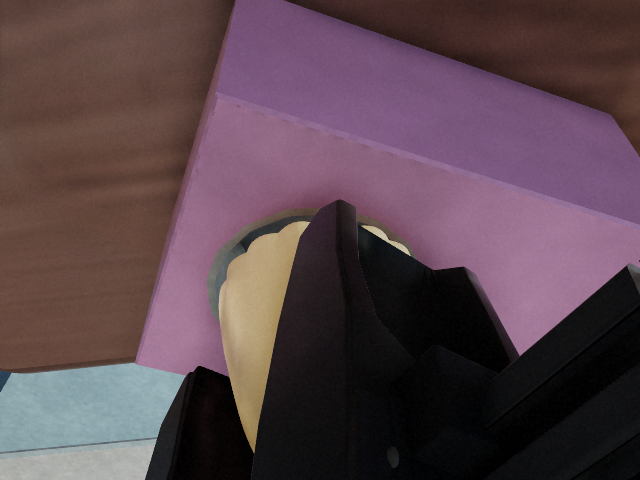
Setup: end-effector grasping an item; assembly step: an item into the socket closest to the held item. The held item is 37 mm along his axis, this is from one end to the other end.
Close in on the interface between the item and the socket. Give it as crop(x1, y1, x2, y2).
crop(100, 60, 480, 440)
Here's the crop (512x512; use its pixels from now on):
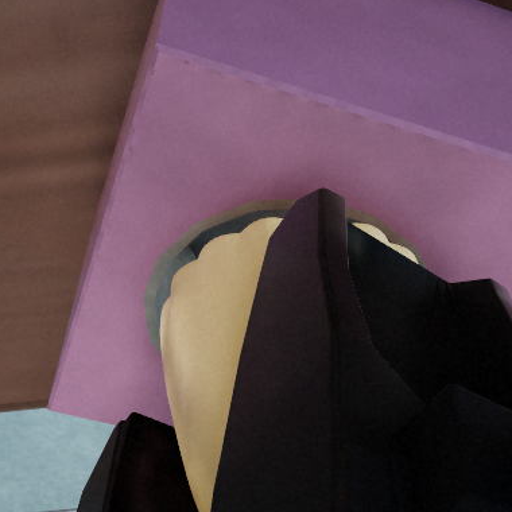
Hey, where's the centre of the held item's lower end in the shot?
(297, 315)
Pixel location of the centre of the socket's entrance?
(291, 318)
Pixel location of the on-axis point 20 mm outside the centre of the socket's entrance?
(292, 450)
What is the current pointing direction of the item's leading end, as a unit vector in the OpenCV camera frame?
[-0.08, -0.65, 0.75]
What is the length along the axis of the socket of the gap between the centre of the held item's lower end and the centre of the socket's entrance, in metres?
0.0025 m
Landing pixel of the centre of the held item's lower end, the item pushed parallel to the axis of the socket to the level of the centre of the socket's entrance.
(297, 300)
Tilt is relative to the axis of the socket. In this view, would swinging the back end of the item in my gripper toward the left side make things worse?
No
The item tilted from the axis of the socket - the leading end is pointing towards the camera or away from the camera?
towards
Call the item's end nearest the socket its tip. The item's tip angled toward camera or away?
toward
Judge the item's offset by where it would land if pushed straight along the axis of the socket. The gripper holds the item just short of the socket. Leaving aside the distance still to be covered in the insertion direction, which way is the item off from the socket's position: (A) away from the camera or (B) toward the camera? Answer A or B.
B
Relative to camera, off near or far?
Near
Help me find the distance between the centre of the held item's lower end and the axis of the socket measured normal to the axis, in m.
0.0029 m
